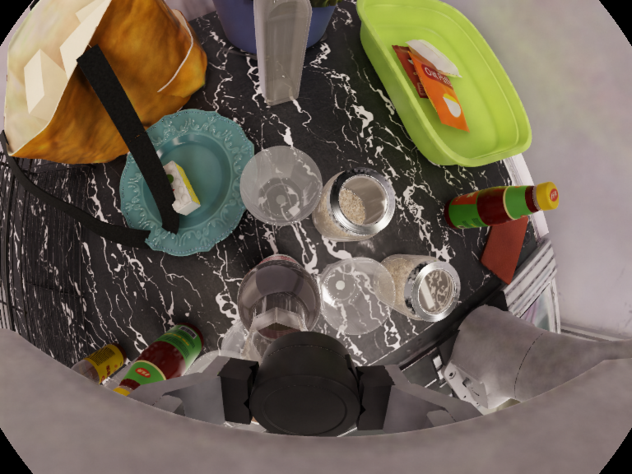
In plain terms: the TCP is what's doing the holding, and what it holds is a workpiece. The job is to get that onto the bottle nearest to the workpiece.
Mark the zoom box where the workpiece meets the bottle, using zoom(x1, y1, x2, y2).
zoom(190, 260, 390, 460)
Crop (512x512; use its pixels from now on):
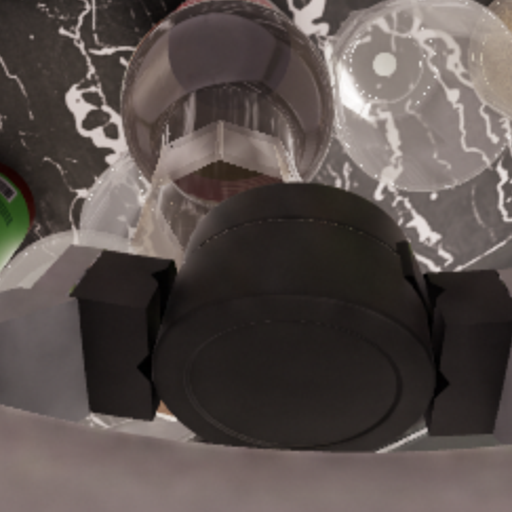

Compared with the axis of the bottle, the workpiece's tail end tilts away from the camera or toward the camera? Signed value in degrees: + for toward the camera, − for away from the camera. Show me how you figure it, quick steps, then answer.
Leading end at (299, 273)
20 mm back along its center line: (293, 374)
If it were straight, that would be at (318, 347)
The difference has a component of 27.4 px away from the camera
At about 6.48 px/mm, that's 27.4 / 6.48 = 4.2 mm
Its tail end leans asin(4.2 / 20) = 12° that way, so its leading end points toward the camera
=> -12

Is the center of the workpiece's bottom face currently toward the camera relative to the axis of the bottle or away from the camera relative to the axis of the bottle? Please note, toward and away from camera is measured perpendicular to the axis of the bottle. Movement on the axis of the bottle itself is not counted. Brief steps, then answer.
Leading end at (299, 273), bottle at (226, 240)
Gap along the axis ≈ 7.1 mm
Pushed straight on, it lands at (294, 253)
Its miss has a component of 19.8 px away from the camera
Scale that way ≈ 5.73 px/mm
Offset = 19.8 / 5.73 = 3.5 mm
=> away
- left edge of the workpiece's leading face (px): (187, 272)
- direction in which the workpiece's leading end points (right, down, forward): [0.01, -0.19, 0.98]
